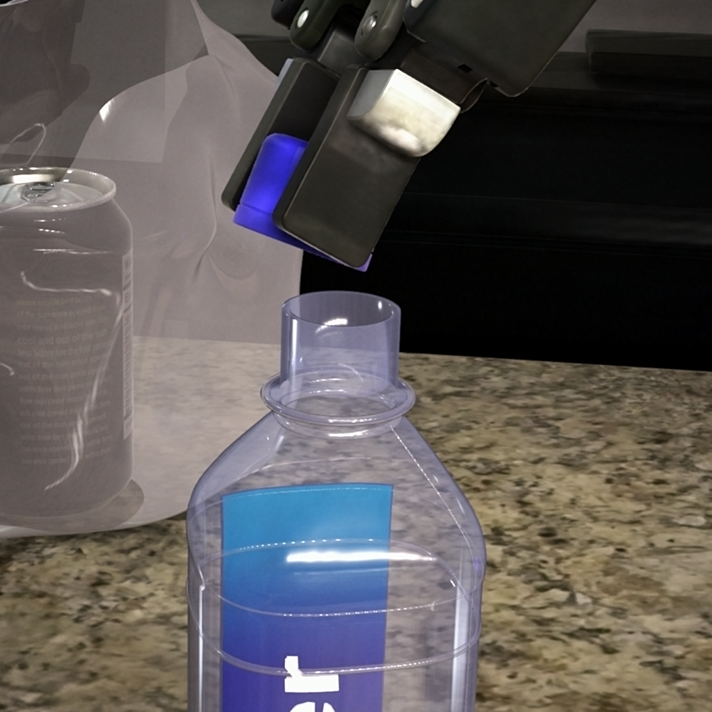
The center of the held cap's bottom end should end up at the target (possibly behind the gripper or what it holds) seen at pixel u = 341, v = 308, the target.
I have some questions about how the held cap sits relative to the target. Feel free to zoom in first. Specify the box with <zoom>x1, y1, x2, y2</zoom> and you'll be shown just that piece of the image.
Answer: <zoom>140, 110, 490, 460</zoom>
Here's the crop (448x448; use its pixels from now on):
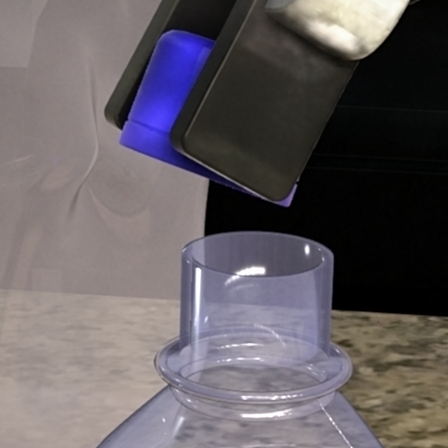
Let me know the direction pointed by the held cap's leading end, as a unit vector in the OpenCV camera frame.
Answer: [-0.35, 0.94, 0.06]
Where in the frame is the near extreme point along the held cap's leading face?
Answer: (210, 179)
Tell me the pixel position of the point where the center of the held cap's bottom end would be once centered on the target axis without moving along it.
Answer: (259, 201)
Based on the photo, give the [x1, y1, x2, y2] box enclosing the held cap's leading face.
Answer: [118, 143, 288, 207]
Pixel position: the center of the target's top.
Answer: (257, 254)
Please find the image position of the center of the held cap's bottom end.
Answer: (203, 175)
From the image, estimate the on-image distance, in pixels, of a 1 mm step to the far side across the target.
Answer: 1.9
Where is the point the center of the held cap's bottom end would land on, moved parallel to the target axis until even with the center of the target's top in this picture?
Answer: (202, 226)
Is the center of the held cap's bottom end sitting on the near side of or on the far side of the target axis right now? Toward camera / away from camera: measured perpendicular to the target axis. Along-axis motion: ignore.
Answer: far side
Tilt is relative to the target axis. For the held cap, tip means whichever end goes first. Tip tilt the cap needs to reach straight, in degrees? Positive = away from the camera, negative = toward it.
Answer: +16°
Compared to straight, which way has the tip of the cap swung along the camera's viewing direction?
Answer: Toward the camera
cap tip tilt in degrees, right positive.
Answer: -19
